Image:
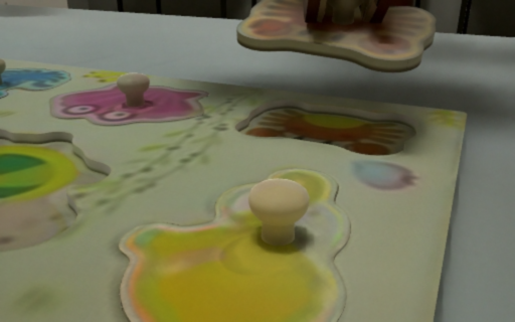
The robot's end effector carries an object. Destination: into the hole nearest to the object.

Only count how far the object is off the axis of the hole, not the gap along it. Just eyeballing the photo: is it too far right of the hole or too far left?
It's too far right.

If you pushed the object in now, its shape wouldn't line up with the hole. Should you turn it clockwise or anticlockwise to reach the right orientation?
Turn it clockwise.

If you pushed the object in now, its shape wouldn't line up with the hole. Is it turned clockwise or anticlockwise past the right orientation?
It's turned anticlockwise past it.

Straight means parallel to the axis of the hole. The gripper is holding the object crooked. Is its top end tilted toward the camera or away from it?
toward
